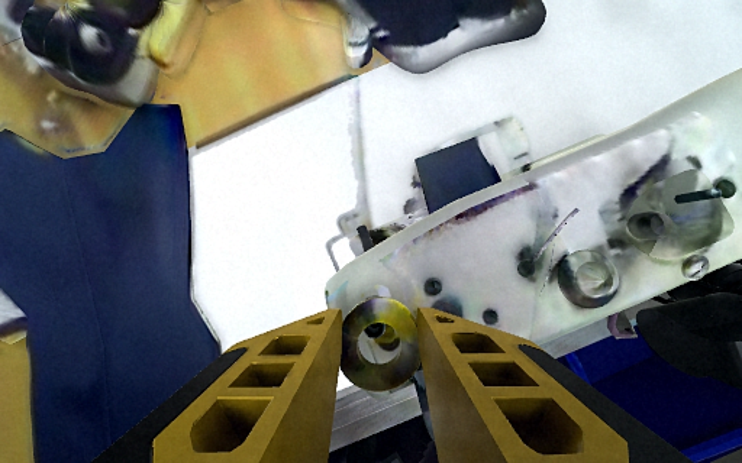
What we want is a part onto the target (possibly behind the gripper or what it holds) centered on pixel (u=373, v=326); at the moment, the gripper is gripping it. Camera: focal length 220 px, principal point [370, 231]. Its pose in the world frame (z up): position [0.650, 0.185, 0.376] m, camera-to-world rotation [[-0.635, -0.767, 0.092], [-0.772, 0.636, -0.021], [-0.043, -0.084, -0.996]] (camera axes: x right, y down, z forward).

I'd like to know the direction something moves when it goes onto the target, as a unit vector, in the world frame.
[0.00, 0.00, -1.00]

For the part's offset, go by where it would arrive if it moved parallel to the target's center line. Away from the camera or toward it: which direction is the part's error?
Away from the camera.

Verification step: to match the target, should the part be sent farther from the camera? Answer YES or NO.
NO

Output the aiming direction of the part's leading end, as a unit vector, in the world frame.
[-0.02, 0.02, -1.00]

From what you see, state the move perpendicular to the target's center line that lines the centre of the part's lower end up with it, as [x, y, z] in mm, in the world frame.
[3.4, 0.1, 0.0]

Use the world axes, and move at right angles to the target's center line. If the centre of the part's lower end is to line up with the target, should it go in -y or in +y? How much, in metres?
0.000 m

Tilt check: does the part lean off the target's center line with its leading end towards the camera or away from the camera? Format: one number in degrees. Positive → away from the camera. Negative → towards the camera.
+1.6

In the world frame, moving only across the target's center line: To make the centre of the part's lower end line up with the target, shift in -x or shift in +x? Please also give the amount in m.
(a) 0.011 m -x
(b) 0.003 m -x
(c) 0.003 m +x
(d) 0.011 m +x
c

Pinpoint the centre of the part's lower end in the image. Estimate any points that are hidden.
[378, 340]

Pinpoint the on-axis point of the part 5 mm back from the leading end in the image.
[378, 345]

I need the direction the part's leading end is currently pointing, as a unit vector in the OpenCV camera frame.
[0.04, 0.11, 0.99]

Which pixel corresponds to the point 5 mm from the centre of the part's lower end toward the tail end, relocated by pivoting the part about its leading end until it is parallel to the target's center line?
[378, 345]

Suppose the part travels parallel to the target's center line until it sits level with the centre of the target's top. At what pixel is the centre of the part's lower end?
[378, 332]
